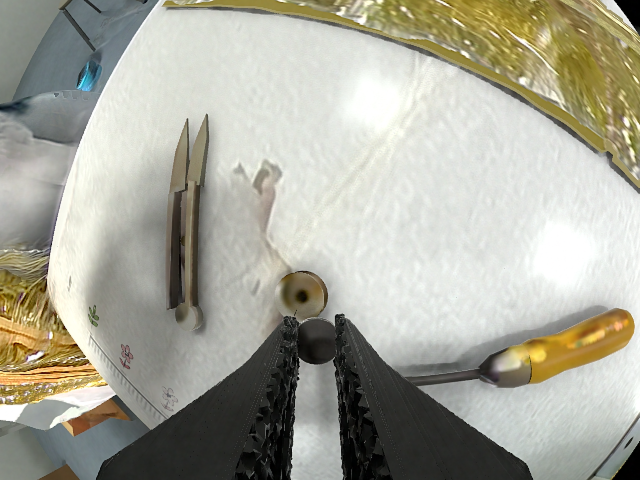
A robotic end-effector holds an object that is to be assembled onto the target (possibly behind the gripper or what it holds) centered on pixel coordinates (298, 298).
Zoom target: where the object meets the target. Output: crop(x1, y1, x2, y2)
crop(240, 250, 410, 420)
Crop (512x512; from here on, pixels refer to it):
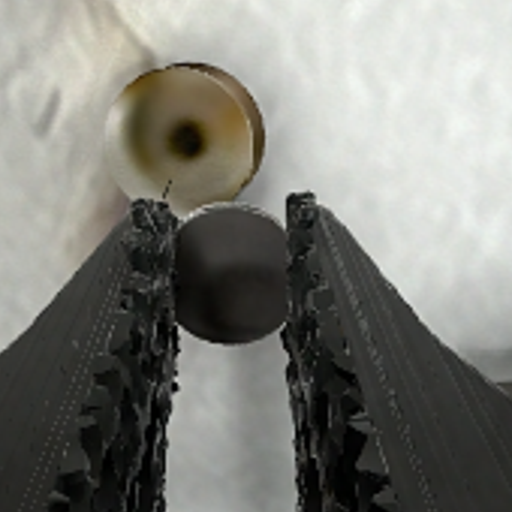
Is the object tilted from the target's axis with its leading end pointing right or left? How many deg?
14 deg left
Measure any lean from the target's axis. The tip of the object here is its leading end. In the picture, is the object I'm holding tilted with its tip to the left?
Yes
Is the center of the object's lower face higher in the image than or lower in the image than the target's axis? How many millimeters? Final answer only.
9.8 mm lower
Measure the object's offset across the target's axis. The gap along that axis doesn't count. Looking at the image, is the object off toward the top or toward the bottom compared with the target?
It's off toward the bottom of the image.
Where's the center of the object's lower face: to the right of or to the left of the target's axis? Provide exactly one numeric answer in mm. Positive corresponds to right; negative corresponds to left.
15.1
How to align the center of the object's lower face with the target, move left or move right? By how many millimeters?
15.1 mm left
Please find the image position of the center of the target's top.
[176, 145]
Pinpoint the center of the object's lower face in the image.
[230, 269]
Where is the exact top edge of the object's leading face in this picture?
[230, 201]
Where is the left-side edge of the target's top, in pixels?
[103, 140]
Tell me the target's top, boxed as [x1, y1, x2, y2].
[103, 67, 252, 220]
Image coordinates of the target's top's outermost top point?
[175, 66]
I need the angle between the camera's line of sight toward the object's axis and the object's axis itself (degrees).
15
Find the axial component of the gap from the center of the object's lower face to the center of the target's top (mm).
25.0
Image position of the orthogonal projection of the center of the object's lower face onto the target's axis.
[111, 182]
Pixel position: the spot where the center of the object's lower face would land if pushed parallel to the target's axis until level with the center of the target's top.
[274, 215]
